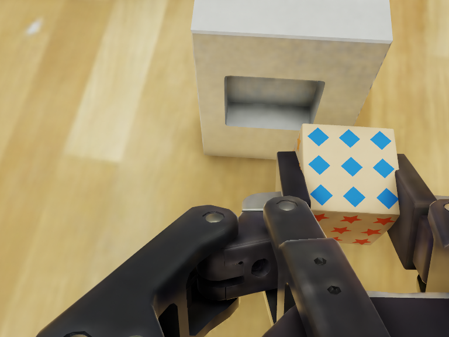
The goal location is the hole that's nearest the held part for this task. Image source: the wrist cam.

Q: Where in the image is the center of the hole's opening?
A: (271,105)
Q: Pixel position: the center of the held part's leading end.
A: (336,145)
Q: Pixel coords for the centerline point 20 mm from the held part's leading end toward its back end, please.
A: (338,199)
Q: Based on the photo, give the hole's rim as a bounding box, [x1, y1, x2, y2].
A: [224, 75, 326, 131]
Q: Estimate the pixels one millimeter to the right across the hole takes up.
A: 2.8
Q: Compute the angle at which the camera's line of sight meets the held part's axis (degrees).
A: 61.2
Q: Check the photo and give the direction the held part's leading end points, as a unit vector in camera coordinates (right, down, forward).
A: [0.07, -0.90, 0.44]
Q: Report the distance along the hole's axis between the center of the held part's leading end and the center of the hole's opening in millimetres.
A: 14.9 mm
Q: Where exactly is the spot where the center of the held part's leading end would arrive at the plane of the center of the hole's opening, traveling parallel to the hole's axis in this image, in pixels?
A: (335,109)
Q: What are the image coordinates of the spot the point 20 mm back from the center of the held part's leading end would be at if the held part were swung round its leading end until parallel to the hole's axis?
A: (338,199)
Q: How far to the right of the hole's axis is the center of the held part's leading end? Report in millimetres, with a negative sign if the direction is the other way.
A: 23.2
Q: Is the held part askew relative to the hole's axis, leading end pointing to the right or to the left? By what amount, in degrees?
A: 0.6° left
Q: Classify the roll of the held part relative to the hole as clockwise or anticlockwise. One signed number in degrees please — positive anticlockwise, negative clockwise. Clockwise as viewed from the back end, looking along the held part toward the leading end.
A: -3.3
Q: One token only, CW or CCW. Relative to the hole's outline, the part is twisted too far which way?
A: CW
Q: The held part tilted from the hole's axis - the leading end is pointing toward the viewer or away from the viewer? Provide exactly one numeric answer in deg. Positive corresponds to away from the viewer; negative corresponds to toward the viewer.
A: 0.9
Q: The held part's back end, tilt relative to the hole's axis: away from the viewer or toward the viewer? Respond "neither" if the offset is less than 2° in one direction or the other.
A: neither
